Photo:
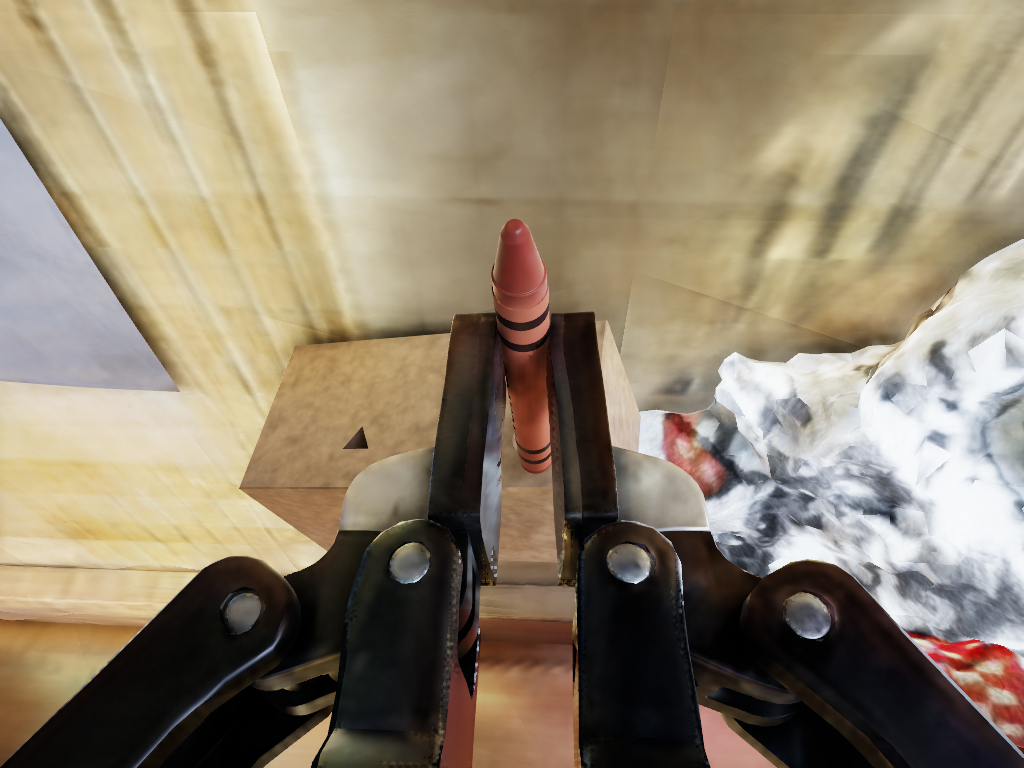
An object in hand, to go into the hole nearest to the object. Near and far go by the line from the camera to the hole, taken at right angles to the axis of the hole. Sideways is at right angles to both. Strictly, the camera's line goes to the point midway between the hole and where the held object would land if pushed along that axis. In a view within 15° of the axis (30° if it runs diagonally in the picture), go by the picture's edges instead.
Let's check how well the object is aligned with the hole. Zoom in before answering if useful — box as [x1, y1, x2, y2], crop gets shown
[430, 380, 630, 580]
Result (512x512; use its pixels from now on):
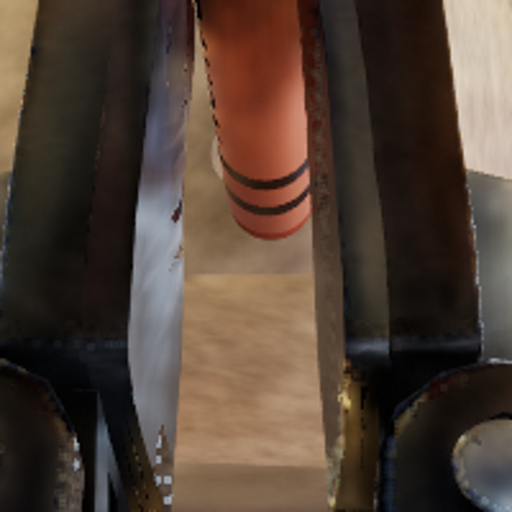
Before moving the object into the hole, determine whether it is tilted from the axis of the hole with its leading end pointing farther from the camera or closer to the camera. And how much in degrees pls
16° farther
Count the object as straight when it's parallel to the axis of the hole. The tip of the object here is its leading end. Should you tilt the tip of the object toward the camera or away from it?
toward
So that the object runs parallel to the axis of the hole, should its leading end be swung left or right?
right
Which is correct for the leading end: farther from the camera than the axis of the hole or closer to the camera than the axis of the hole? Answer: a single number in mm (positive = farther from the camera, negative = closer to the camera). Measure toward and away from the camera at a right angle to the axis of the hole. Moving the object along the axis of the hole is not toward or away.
-8.5
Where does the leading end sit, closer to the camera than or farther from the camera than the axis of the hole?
closer
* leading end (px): [271, 202]
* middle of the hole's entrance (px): [258, 145]
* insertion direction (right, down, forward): [0.32, 0.55, 0.77]
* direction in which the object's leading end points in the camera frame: [0.06, 0.43, 0.90]
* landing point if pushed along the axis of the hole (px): [282, 220]
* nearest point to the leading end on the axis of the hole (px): [246, 127]
